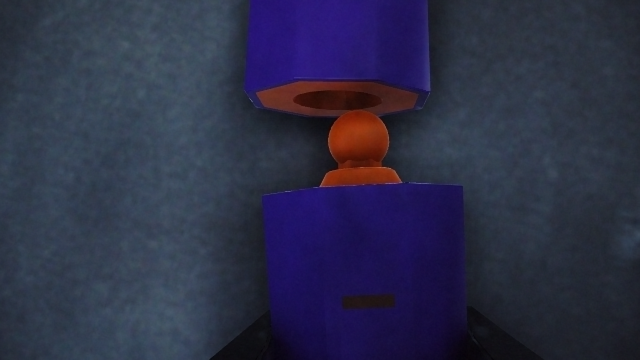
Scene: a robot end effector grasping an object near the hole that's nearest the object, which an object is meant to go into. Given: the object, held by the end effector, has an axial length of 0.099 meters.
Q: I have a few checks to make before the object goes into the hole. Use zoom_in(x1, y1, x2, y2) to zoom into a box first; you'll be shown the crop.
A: zoom_in(250, 0, 530, 280)
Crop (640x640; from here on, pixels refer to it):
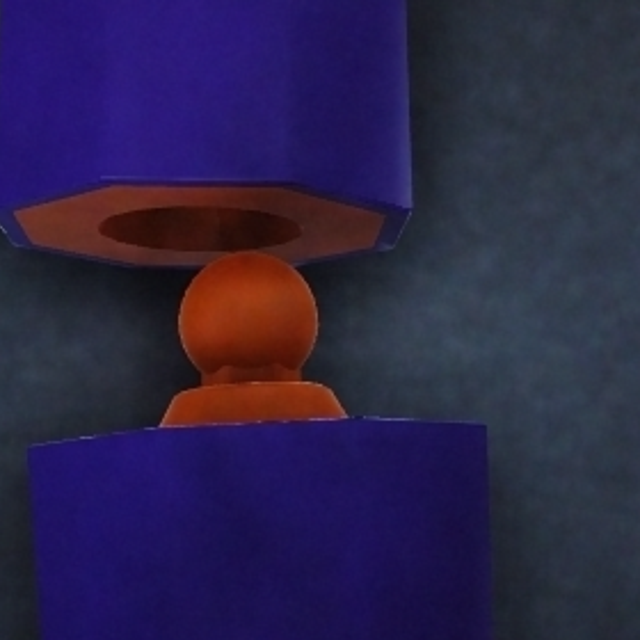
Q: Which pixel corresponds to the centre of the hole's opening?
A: (200, 228)
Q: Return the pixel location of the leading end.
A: (244, 253)
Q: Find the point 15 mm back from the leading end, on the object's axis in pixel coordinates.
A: (254, 441)
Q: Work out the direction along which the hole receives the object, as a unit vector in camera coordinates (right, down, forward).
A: [0.02, -1.00, 0.09]
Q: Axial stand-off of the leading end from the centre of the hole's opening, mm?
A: 3 mm
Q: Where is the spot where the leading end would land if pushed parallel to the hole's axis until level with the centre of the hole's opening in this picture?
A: (245, 210)
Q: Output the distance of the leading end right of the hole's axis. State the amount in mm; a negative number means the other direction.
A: 4
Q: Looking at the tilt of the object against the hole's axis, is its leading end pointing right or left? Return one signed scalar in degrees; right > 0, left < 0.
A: -4
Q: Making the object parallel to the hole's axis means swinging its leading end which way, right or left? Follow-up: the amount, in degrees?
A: 4 degrees right
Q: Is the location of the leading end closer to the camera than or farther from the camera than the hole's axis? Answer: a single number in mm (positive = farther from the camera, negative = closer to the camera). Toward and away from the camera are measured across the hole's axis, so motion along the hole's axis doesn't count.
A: -7
